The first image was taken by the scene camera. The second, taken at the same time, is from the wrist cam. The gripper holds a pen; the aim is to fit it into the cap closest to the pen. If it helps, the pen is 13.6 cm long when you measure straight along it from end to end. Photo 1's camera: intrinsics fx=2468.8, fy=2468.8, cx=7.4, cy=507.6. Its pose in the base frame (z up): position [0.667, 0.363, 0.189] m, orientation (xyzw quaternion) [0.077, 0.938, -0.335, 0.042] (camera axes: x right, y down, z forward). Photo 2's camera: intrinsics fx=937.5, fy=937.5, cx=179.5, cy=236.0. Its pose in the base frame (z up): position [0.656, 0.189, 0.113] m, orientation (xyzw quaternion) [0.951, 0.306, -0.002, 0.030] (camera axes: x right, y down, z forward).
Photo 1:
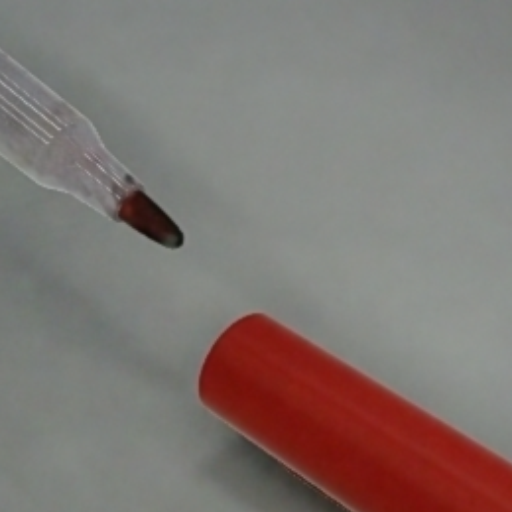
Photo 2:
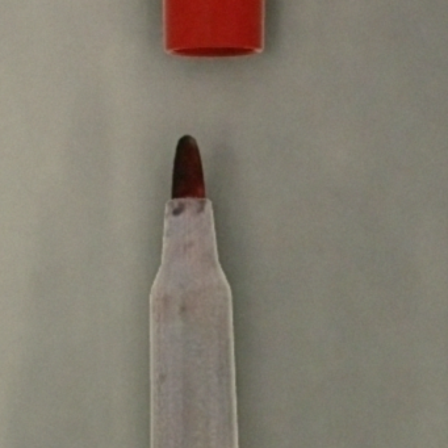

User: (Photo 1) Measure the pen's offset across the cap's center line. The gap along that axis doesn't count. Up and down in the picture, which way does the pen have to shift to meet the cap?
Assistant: Down
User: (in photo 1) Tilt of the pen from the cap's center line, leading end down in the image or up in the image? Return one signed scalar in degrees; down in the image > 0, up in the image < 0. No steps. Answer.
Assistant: 6
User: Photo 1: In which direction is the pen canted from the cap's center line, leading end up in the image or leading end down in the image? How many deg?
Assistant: down, 6°
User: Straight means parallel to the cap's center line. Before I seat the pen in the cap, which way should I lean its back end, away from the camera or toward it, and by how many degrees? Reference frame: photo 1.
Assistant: Away from the camera, by 11 degrees.
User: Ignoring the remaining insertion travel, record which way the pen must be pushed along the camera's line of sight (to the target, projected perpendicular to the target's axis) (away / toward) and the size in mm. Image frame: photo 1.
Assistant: Away, 5 mm
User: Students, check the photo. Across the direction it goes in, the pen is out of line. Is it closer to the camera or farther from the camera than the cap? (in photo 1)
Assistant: Closer
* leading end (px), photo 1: (181, 244)
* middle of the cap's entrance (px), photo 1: (235, 361)
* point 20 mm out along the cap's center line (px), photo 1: (94, 270)
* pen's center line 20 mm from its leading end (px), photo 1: (36, 131)
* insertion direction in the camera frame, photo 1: [0.67, 0.50, -0.55]
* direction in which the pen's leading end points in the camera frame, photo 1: [0.70, 0.61, -0.37]
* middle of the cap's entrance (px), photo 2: (213, 52)
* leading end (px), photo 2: (186, 135)
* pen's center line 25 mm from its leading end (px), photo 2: (192, 382)
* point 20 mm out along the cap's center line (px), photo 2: (214, 233)
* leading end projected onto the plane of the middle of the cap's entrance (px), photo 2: (186, 43)
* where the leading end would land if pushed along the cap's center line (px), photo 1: (250, 287)
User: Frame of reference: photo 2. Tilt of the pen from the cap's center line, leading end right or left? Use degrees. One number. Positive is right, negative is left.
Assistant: -1
